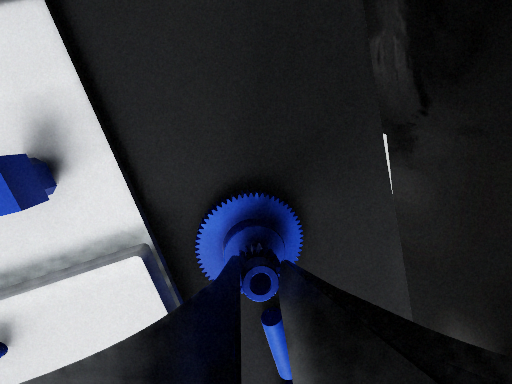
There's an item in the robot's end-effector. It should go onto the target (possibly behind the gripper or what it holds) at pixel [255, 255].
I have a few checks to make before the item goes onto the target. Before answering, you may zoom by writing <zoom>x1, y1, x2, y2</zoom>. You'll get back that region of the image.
<zoom>190, 210, 310, 330</zoom>
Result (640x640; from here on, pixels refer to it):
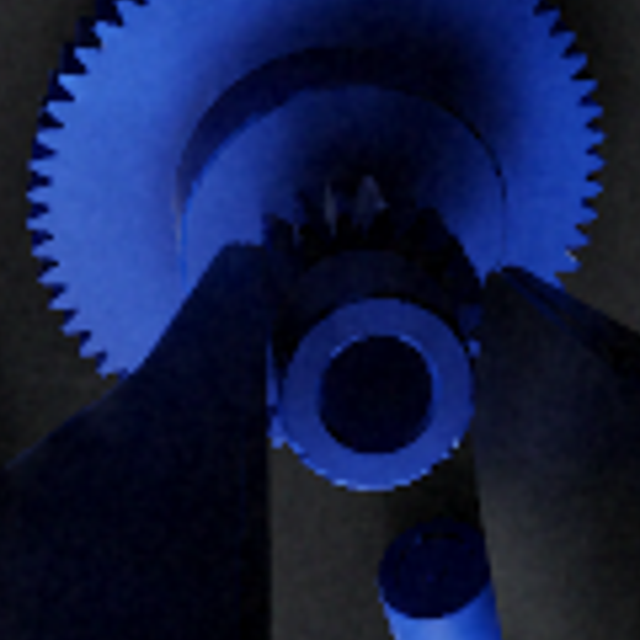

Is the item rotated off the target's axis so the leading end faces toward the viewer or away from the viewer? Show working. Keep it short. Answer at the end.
If it were straight, the item would be seen about 34° from end-on
It's seen about 21° from end-on
Its back end leans 34 - 21 = 13° toward the viewer, so its leading end points away from the viewer
=> Away

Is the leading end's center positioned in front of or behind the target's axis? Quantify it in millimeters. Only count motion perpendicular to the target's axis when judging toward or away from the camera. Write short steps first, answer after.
Leading end at [351, 294], target at [348, 240]
Gap along the axis ≈ 7.4 mm
Pushed straight on, it lands at [336, 254]
Its miss has a component of 8.2 px away from the viewer
Scale that way ≈ 8.85 px/mm
Offset = 8.2 / 8.85 = 0.9 mm
=> Behind, 0.9 mm

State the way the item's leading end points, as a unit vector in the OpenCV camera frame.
[-0.10, -0.04, 0.99]
